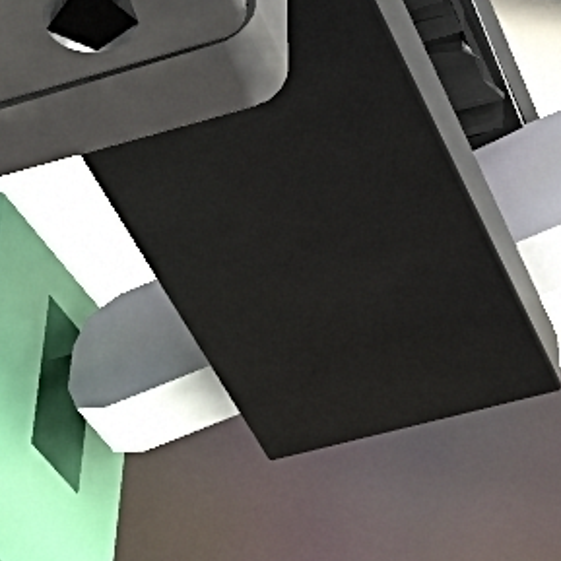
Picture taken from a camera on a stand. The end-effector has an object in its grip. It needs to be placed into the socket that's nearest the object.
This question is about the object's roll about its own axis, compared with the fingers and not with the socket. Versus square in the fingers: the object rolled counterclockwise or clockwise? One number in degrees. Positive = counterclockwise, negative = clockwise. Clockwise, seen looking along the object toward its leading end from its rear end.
-6
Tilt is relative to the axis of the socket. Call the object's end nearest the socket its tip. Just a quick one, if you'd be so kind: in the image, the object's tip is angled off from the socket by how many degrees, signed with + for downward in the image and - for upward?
+6°
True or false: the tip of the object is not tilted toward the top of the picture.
True
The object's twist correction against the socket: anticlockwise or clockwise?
The twist correction is anticlockwise.
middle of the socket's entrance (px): [63, 394]
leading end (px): [89, 388]
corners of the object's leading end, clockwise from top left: [76, 321], [113, 364], [102, 457], [64, 414]
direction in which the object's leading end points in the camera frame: [-0.85, 0.31, 0.42]
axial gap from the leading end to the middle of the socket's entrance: 3 mm
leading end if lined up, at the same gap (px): [87, 387]
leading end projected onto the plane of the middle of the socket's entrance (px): [66, 395]
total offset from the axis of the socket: 0 mm
